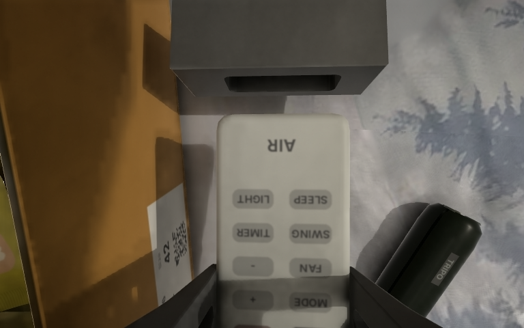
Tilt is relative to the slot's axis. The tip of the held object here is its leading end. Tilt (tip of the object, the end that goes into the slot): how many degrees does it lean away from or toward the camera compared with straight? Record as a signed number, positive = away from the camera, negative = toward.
-5°
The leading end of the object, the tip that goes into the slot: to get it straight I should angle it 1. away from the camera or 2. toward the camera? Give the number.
1
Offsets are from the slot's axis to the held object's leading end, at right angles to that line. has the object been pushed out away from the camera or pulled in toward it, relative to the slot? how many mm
pulled in toward the camera, 15 mm
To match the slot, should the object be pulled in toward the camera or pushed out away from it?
Pushed out
